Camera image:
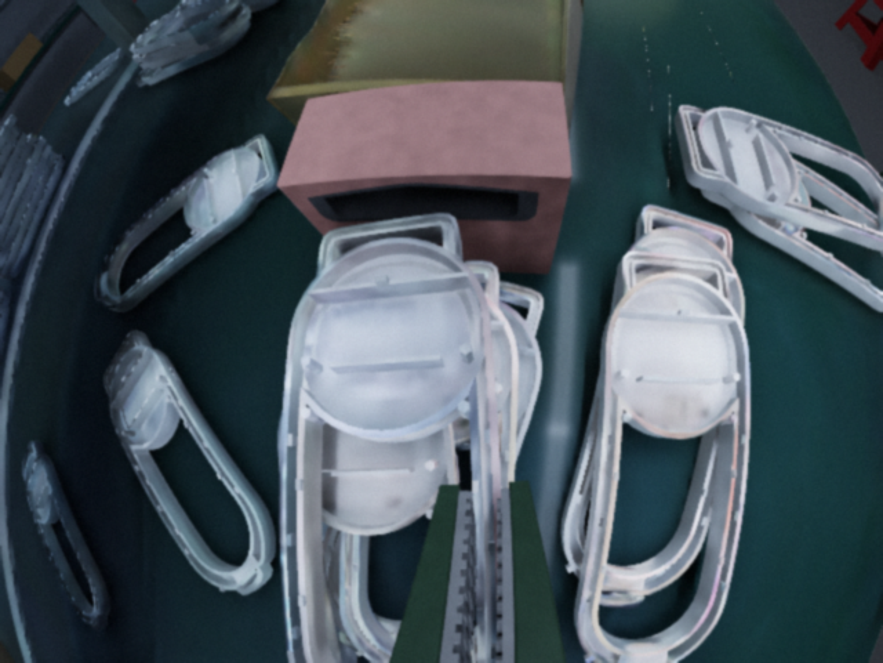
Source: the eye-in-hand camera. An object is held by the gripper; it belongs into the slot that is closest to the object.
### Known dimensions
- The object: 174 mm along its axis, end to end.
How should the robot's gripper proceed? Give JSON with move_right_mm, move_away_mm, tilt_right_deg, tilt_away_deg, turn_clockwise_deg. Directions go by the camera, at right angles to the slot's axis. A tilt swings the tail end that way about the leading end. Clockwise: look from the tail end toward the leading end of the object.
{"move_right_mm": 8.1, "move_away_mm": -12.1, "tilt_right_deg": -6, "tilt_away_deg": 10, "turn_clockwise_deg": 0}
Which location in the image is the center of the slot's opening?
[418, 202]
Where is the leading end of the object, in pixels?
[390, 228]
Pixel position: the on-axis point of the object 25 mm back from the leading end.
[388, 291]
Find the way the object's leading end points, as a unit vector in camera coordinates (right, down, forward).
[-0.03, -0.93, 0.37]
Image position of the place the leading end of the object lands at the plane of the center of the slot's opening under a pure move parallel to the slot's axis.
[392, 216]
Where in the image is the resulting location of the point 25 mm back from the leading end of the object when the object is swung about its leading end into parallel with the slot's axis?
[380, 295]
